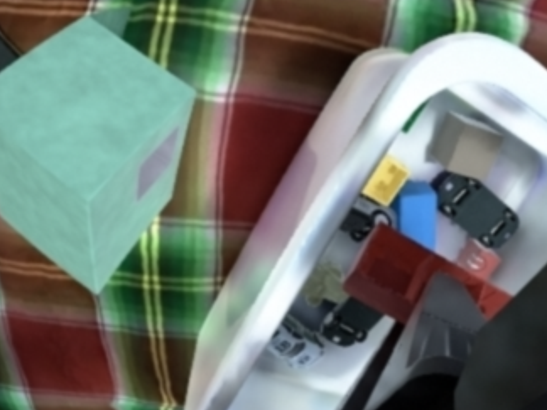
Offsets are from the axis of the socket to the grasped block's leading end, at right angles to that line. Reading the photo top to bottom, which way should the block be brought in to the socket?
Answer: Toward the bottom
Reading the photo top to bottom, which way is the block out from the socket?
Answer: Toward the top
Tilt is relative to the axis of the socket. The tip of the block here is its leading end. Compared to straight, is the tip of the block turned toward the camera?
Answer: No
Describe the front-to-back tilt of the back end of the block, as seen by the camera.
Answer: Leaning toward the camera
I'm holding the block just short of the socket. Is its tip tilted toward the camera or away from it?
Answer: Away from the camera.
